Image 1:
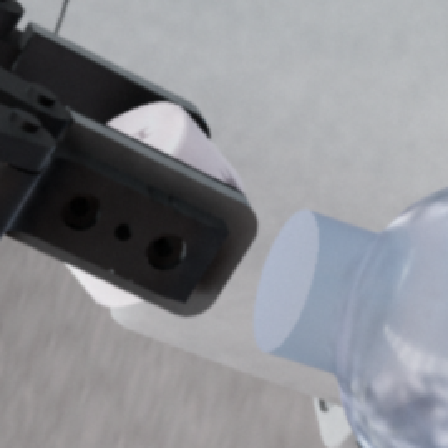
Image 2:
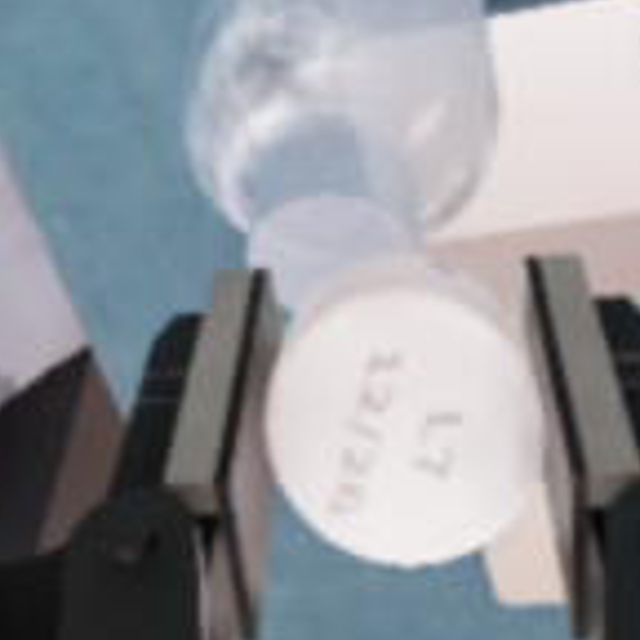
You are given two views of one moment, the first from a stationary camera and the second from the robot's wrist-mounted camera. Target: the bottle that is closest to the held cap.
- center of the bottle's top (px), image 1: [285, 280]
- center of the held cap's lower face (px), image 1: [167, 237]
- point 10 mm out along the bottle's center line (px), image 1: [233, 264]
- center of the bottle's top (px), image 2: [331, 259]
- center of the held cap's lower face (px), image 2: [403, 379]
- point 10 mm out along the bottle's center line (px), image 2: [329, 309]
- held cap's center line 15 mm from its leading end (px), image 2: [401, 425]
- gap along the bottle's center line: 26.8 mm
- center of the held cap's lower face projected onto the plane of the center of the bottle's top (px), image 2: [400, 232]
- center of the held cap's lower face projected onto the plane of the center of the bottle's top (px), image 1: [309, 281]
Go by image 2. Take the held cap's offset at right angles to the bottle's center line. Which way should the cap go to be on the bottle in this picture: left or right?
left
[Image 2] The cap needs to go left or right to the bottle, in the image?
Left
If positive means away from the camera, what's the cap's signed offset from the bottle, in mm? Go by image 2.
-5.9 mm
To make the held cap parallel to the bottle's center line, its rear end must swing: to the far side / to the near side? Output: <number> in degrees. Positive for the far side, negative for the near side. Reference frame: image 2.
30.5
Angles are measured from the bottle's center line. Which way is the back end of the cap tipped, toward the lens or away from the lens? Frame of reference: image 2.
Toward the lens
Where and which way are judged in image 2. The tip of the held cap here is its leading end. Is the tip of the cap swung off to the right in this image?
Yes.
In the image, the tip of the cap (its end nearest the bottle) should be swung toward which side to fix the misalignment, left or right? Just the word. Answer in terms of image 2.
left
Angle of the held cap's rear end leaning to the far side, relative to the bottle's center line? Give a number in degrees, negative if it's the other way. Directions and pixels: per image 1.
-11.2
